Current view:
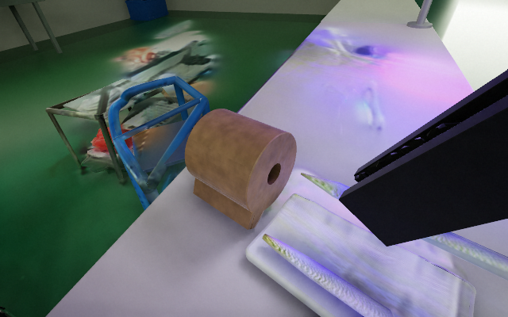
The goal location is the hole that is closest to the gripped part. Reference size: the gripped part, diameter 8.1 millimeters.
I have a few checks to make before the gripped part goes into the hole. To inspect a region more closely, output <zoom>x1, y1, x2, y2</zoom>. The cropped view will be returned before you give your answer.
<zoom>230, 100, 350, 220</zoom>
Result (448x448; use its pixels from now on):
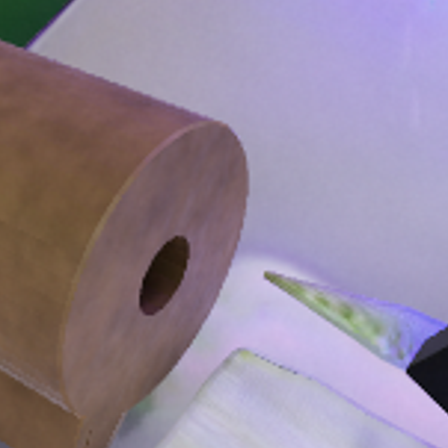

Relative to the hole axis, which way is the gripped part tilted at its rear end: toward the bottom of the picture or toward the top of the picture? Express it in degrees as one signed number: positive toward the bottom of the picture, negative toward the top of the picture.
0

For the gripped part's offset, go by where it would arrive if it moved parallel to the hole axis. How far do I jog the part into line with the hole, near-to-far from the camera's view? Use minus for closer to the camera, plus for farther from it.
-2.6 mm

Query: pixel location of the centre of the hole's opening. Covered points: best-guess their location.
(164, 276)

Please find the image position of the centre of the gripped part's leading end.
(264, 273)

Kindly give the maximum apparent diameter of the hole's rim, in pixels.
86 px

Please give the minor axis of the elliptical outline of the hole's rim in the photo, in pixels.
35 px

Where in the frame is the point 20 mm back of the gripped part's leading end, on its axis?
(394, 333)

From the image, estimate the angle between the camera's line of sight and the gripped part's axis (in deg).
73 deg

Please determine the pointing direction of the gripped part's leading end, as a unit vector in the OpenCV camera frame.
[-0.79, -0.38, 0.47]

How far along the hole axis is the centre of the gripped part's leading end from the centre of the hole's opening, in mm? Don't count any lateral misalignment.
13.1 mm

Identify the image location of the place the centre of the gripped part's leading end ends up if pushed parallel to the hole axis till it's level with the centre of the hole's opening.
(189, 239)
